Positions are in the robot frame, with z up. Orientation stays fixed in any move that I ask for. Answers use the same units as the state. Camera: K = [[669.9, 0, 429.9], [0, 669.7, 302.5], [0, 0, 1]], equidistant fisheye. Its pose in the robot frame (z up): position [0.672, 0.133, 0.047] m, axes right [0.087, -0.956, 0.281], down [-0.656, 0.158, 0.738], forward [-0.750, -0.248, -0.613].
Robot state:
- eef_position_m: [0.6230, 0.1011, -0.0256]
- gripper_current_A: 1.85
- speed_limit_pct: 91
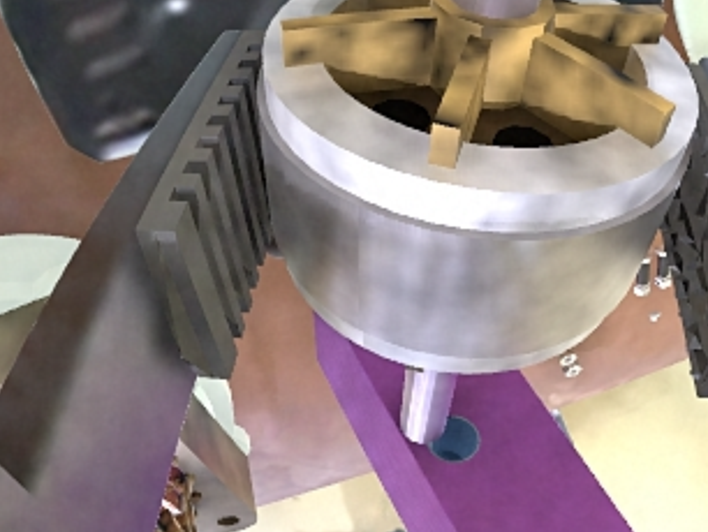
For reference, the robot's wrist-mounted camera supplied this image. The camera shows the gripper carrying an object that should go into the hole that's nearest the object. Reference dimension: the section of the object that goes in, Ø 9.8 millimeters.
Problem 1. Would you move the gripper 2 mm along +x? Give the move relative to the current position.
[0.0020, 0.0000, 0.0000]
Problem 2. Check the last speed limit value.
91%
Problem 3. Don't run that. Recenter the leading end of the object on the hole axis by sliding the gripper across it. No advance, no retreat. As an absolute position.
[0.6230, 0.0932, -0.0250]
